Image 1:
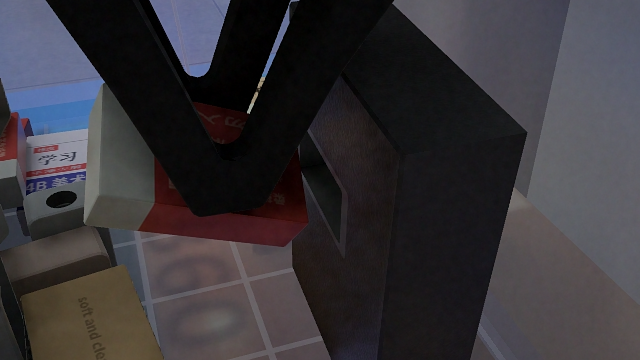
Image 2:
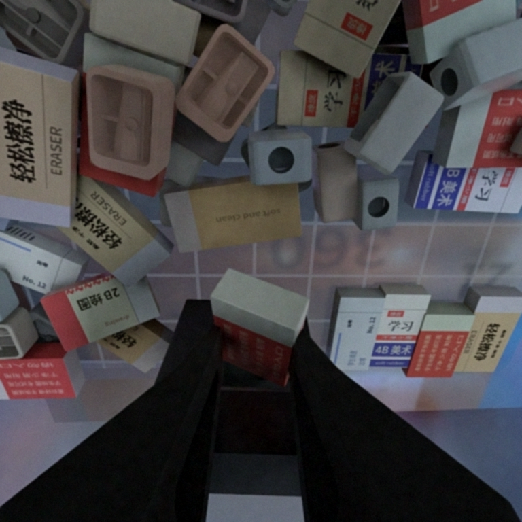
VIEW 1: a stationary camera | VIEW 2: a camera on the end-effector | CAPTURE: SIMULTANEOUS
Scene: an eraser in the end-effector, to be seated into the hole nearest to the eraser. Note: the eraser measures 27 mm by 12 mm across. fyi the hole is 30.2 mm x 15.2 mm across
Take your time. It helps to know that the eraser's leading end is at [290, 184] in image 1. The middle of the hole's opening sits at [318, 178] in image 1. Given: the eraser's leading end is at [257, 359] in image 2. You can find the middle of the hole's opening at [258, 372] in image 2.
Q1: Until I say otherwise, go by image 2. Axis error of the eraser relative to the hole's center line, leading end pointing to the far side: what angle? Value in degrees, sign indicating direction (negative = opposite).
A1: 23
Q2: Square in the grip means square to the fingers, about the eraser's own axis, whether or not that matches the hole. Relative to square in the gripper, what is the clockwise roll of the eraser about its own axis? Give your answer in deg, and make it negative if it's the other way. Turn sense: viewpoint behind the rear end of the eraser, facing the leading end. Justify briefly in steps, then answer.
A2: Across its leading end, its midline runs from [227, 346] to [290, 373]
Square in the fingers, that would run from [223, 359] to [292, 359]
So it's rolled about 25° clockwise
=> 25
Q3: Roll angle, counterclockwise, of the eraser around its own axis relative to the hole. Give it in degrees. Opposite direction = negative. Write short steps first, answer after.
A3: Across its leading end, its midline runs from [227, 346] to [290, 373]
Matched to the hole, that would run from [223, 358] to [292, 360]
So it's rolled about 23° clockwise
=> -23
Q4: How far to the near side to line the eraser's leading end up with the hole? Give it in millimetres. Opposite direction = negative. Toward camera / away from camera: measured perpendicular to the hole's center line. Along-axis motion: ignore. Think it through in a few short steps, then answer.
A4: Image 2: leading end at [257, 359], hole at [258, 372]
Image 1: leading end at [290, 184], hole at [318, 178]
Let g be the gap along the axis, d the offset away from image 2's camera, and s the offset to the right in image 2
s ≈ -0.2 mm
In image 2 it looks 4.8 mm out along the axis: 0.71 g + 0.71 d = 4.8
In image 1 it looks 6.7 mm out along the axis: 0.97 g + 0.16 d + 0.2 s = 6.7
Solving: g = 7.0 mm, d = -0.2 mm
=> -0.2
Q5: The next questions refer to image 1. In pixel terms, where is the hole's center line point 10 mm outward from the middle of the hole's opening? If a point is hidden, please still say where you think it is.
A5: [277, 186]
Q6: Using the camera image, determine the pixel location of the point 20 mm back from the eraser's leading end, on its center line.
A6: [207, 170]
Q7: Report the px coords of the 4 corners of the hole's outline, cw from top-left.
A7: [299, 117], [342, 191], [339, 245], [299, 167]
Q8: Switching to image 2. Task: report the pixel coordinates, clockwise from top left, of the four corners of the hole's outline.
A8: [222, 358], [294, 360], [297, 388], [217, 386]
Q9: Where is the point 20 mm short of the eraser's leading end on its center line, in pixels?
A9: [258, 335]
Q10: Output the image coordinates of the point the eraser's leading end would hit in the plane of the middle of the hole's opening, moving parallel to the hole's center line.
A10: [257, 372]
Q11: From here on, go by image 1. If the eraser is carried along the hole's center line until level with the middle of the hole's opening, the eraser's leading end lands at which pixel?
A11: [319, 178]
